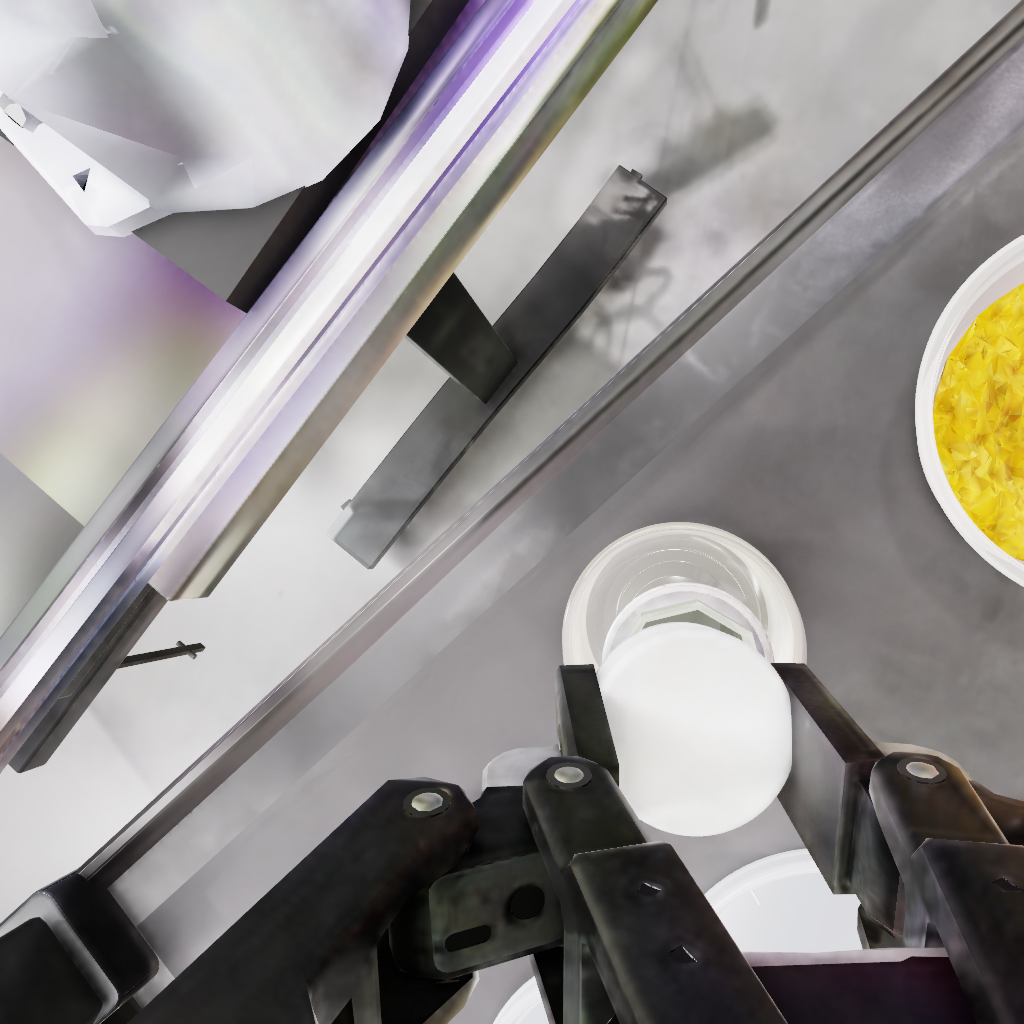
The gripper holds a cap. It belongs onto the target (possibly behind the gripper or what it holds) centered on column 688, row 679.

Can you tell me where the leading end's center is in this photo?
[680, 718]
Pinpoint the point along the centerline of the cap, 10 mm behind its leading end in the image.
[690, 727]
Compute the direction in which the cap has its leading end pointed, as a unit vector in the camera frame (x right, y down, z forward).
[0.01, 0.08, 1.00]
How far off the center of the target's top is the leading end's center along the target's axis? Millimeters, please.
Can't tell exactly when looking along the axis: probably 0 to 11 mm. A look from the side would settle it.
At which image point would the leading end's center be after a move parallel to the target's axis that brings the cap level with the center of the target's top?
[679, 711]
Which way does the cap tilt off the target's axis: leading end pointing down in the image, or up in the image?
down
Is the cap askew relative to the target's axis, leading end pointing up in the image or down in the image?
down
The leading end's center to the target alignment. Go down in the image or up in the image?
up
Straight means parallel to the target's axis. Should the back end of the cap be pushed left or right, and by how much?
Left, 8°
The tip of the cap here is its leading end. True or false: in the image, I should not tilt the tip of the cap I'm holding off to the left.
True
